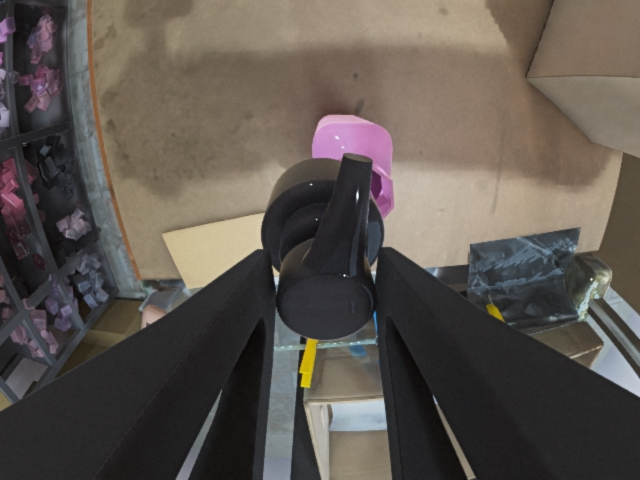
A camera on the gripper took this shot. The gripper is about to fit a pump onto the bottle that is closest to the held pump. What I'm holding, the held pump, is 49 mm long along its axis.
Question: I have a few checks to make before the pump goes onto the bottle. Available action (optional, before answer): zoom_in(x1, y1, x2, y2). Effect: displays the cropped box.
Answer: zoom_in(200, 40, 470, 310)
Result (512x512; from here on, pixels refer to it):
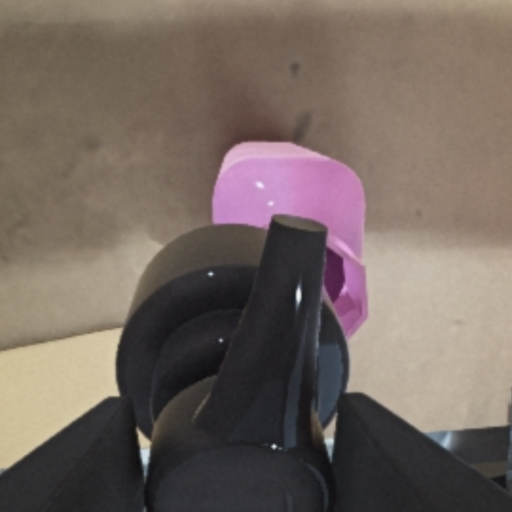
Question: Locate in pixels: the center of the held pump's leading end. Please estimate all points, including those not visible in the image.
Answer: (230, 318)
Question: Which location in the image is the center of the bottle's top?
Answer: (304, 300)
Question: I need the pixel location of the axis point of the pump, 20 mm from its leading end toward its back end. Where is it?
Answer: (233, 374)
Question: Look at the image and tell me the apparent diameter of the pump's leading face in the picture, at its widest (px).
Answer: 195
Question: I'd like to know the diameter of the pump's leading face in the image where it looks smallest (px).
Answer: 176
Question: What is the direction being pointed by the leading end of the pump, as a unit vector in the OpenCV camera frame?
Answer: [-0.02, -0.51, 0.86]
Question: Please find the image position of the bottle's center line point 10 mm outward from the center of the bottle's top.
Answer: (310, 317)
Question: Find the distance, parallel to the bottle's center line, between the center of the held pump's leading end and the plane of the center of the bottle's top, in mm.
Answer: 19.8 mm
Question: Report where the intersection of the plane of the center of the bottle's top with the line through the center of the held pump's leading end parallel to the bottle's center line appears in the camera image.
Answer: (230, 285)
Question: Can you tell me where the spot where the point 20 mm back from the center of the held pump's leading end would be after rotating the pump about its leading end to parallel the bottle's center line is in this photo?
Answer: (230, 365)
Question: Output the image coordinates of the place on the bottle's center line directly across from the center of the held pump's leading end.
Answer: (317, 335)
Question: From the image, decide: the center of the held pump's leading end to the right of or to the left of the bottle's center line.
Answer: left
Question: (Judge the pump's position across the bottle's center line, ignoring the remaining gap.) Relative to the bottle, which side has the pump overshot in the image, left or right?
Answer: Left
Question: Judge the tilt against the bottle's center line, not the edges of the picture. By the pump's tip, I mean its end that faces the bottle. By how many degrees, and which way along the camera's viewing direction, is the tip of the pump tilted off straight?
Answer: 4.5° toward the camera
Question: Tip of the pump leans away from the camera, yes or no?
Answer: No
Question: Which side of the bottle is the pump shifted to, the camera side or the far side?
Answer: The camera side, 6.5 mm.
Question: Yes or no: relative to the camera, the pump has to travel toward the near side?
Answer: No
